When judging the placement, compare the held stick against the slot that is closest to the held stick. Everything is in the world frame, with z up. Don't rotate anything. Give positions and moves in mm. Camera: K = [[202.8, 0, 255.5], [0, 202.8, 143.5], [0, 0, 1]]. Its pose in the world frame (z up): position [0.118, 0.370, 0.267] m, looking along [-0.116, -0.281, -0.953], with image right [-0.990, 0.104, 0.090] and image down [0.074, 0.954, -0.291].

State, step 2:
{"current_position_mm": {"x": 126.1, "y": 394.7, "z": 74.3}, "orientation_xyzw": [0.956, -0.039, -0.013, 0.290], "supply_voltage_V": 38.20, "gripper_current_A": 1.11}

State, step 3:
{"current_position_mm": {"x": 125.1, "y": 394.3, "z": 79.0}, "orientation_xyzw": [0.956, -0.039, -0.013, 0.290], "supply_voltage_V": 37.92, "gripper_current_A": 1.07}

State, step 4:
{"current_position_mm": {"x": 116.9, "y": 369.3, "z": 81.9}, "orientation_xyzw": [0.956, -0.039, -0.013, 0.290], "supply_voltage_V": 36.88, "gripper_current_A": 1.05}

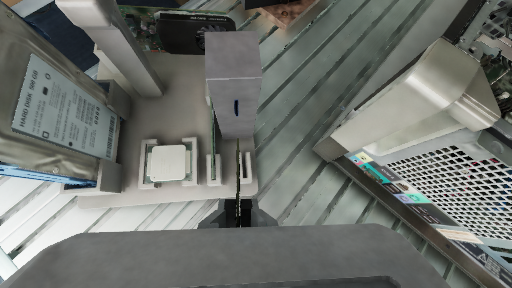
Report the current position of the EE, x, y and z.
{"x": 116.9, "y": 369.3, "z": 81.9}
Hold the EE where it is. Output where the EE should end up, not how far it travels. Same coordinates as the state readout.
{"x": 116.9, "y": 369.3, "z": 81.9}
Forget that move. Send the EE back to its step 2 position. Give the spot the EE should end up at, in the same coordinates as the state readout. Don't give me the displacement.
{"x": 126.1, "y": 394.7, "z": 74.3}
